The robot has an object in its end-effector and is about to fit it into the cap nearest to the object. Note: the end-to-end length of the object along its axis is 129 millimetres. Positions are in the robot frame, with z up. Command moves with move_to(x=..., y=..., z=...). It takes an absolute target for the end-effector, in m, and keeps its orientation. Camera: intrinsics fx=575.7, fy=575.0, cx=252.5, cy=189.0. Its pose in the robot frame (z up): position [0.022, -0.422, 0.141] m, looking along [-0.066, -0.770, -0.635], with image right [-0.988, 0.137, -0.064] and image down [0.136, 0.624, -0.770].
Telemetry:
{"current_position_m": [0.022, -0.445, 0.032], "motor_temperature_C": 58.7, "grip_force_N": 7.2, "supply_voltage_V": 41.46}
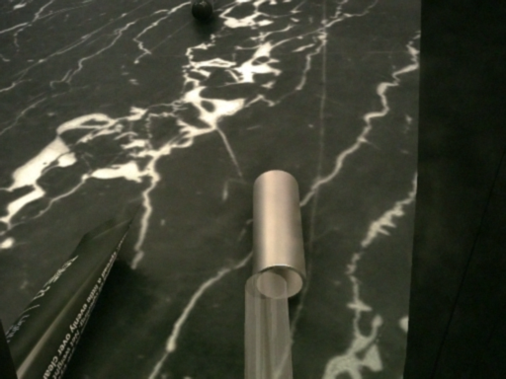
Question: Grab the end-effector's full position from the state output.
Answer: [0.022, -0.445, 0.032]
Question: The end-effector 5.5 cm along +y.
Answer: move_to(x=0.022, y=-0.390, z=0.032)
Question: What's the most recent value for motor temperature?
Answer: 58.7 C
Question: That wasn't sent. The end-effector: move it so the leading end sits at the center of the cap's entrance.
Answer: move_to(x=0.018, y=-0.447, z=0.029)
